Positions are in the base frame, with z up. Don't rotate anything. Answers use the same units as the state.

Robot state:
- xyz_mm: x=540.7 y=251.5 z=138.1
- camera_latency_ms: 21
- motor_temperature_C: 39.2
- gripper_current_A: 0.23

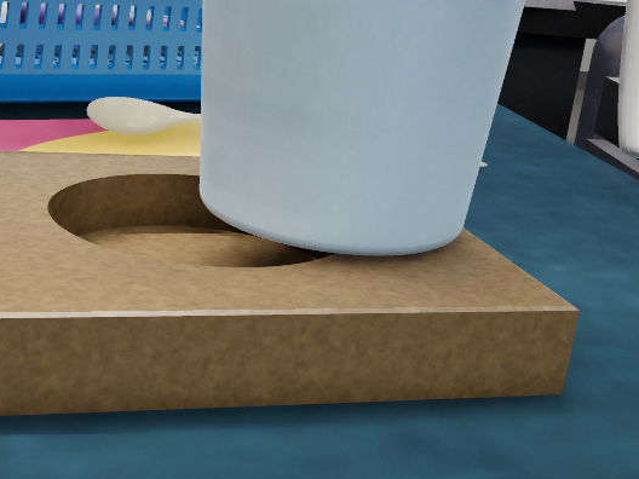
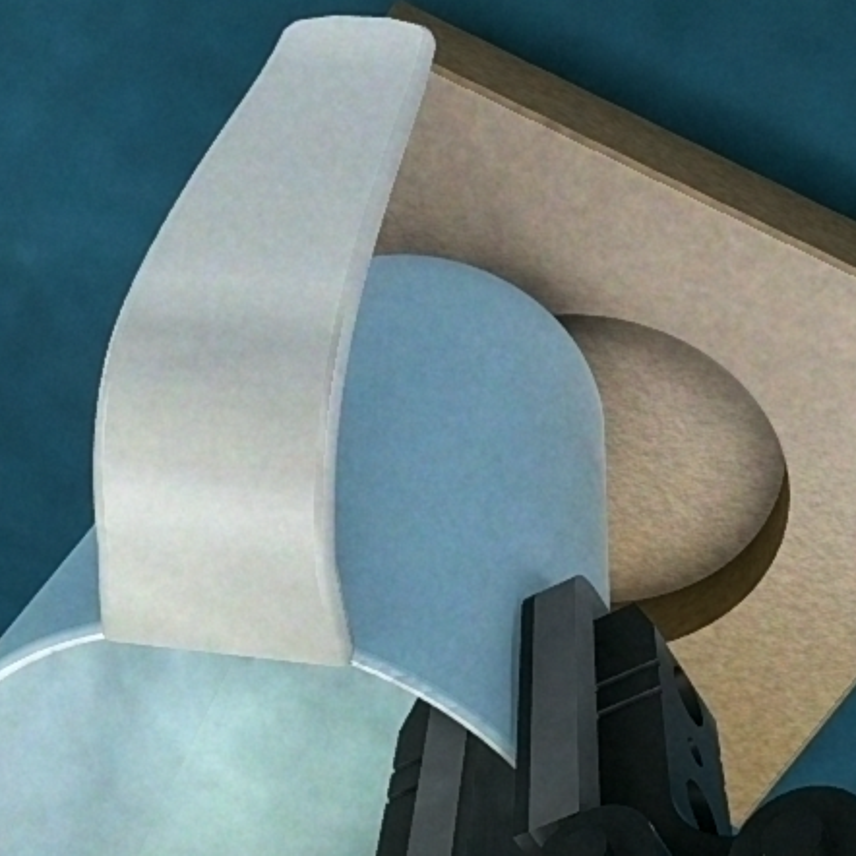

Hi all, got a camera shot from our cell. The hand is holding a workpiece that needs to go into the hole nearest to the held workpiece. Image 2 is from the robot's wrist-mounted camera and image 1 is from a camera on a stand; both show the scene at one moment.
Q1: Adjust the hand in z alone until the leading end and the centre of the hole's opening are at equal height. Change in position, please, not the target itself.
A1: x=0.0 y=0.0 z=-1.3
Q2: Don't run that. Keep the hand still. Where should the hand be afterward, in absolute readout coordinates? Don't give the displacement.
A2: x=540.7 y=251.5 z=138.1
